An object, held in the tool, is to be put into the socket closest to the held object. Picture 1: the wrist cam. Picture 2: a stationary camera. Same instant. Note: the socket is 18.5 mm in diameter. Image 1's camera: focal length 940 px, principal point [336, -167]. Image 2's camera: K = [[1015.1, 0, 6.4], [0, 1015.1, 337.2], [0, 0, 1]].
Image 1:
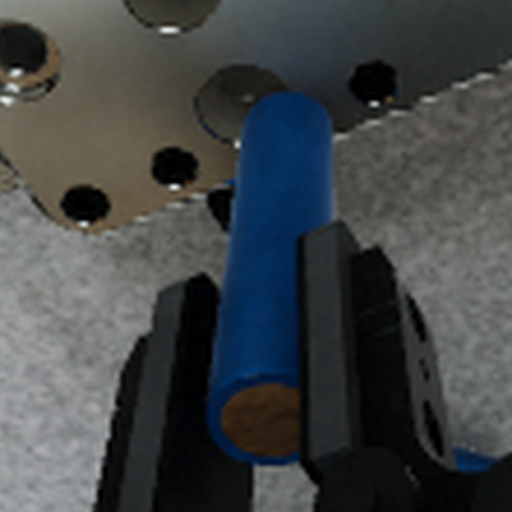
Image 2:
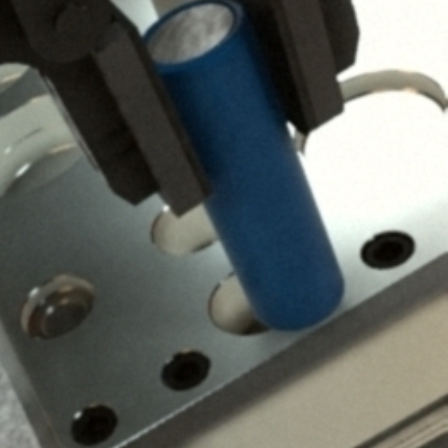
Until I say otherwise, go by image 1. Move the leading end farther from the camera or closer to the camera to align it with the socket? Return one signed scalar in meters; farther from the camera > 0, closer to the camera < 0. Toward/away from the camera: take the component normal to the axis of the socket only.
-0.003
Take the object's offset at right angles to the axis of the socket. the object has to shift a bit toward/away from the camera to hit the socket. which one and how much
toward, 3 mm
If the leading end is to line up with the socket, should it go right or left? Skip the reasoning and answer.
left
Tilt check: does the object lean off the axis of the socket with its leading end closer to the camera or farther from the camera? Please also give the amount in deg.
farther, 0.1°
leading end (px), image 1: [287, 128]
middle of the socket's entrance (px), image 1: [243, 105]
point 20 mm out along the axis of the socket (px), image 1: [236, 172]
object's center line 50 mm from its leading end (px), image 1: [275, 337]
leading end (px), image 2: [298, 296]
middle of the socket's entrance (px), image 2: [255, 298]
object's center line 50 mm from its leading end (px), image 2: [216, 100]
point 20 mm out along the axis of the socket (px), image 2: [225, 230]
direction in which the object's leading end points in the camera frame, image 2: [0.45, 0.61, 0.65]
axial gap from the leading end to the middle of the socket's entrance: 0.002 m
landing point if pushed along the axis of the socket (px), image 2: [301, 303]
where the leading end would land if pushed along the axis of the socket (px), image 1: [288, 121]
